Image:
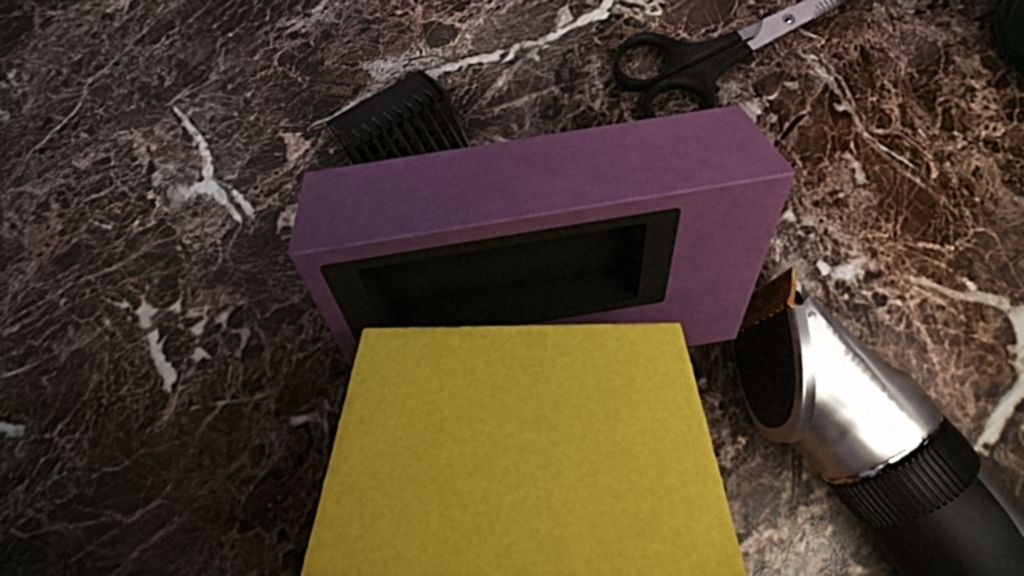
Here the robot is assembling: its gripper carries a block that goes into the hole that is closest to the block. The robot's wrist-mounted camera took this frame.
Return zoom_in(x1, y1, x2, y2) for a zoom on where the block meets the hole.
zoom_in(220, 56, 740, 576)
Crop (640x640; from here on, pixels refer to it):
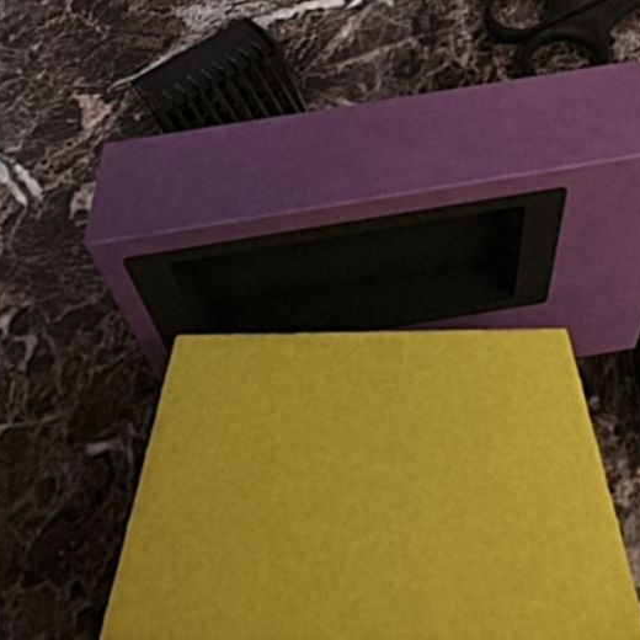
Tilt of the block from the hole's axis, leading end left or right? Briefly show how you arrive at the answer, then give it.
Leading end at x=371, y=373
30 mm back along its center line: x=371, y=529
If it were straight, that would be at x=399, y=527
The difference has a component of 27.5 px left
At about 6.31 px/mm, that's 27.5 / 6.31 = 4.4 mm
Its back end leans asin(4.4 / 30) = 8° that way, so its leading end points right
Answer: Right
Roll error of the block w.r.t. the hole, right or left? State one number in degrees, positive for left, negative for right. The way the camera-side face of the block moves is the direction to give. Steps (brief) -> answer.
Across its leading end, its midline runs from x=190, y=375 to x=554, y=370
Matched to the hole, that would run from x=193, y=381 to x=556, y=364
So it's rolled about 3° right
Answer: -3
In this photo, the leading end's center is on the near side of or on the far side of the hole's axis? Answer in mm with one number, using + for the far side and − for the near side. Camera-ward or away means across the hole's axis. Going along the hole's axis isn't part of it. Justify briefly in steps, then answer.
Leading end at x=371, y=373, hole at x=354, y=282
Gap along the axis ≈ 20.9 mm
Pushed straight in, it lands at x=356, y=292
Its miss has a component of 10.1 px to the far side
Scale that way ≈ 3.23 px/mm
Offset = 10.1 / 3.23 = 3.1 mm
Answer: 3.1
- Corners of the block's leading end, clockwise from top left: x=174, y=331, x=568, y=325, x=542, y=409, x=205, y=413
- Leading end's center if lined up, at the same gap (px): x=369, y=363
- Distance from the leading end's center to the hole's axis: 3.1 mm
